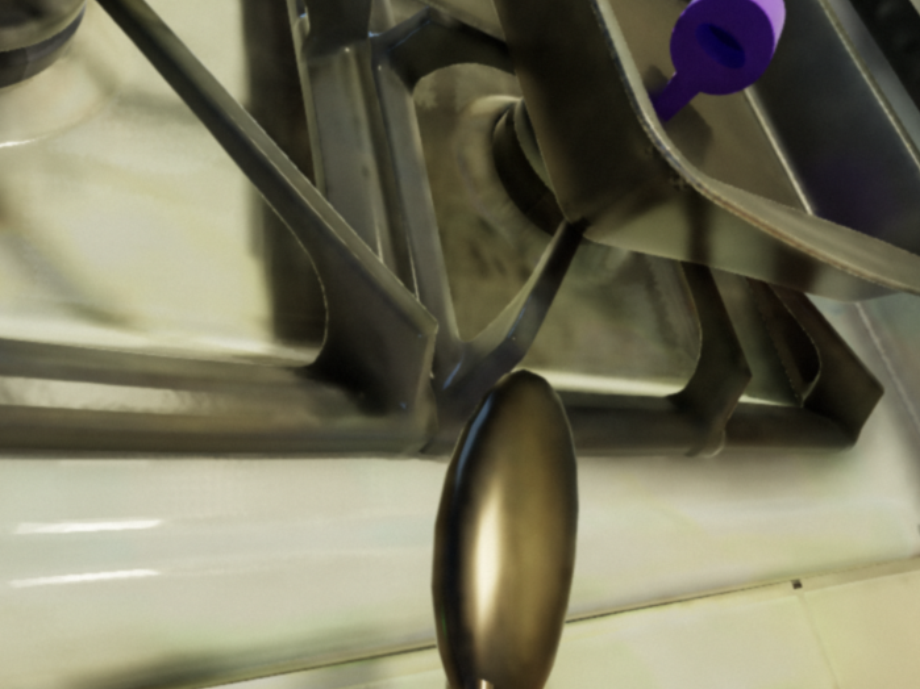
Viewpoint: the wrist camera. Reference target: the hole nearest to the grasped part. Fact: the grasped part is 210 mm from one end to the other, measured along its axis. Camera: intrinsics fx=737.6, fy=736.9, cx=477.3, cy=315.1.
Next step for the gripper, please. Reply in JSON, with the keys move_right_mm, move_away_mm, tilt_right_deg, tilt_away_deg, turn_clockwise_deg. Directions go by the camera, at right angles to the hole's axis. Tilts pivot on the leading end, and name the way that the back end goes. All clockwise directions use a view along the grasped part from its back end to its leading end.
{"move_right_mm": 0.4, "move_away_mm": 0.1, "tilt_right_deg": -13, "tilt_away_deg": 2, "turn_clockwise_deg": 0}
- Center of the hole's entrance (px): [720, 46]
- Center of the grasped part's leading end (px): [536, 374]
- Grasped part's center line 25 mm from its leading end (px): [514, 489]
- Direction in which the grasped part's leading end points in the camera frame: [0.19, -0.63, 0.76]
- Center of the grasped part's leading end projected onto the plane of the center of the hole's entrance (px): [719, 45]
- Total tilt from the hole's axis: 13°
